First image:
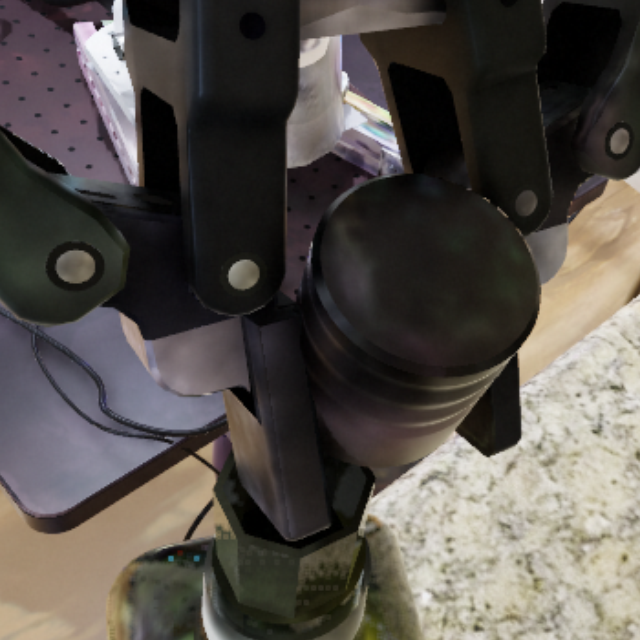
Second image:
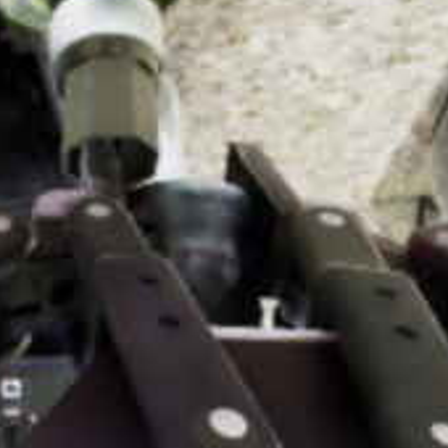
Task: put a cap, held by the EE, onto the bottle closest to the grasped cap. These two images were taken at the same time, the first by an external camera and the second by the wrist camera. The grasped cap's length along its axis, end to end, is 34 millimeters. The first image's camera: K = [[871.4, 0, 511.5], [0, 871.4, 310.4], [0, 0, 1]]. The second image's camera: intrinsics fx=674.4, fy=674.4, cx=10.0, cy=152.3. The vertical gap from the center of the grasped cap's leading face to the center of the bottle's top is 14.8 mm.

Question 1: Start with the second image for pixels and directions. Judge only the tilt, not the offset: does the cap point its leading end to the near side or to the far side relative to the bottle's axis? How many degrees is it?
near side, 12°

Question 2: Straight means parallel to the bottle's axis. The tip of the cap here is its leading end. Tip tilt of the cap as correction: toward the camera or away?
As correction, the tip should be tilted 12° away from the camera.

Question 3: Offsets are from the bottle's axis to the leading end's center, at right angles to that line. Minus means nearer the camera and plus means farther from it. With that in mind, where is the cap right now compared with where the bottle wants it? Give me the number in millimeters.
-3 mm

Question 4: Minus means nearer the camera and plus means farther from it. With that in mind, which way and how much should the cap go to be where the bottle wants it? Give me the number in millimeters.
+3 mm

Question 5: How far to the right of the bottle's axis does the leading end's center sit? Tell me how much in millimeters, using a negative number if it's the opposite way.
16

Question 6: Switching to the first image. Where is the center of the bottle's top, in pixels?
(296, 483)

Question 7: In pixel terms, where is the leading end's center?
(374, 375)

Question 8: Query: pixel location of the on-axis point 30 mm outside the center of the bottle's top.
(304, 378)

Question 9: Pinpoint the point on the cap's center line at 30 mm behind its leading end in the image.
(423, 282)

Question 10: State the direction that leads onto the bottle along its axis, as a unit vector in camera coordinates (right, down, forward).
[-0.22, 0.63, 0.75]

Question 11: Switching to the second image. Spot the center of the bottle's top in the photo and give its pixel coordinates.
(109, 163)

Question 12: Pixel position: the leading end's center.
(178, 205)

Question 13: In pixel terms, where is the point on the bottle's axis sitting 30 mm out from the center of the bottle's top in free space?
(111, 271)

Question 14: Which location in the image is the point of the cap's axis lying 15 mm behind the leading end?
(183, 268)

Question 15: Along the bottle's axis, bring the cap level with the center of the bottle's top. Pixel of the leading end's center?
(174, 153)

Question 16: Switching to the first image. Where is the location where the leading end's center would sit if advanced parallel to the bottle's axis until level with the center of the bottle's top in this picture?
(365, 424)
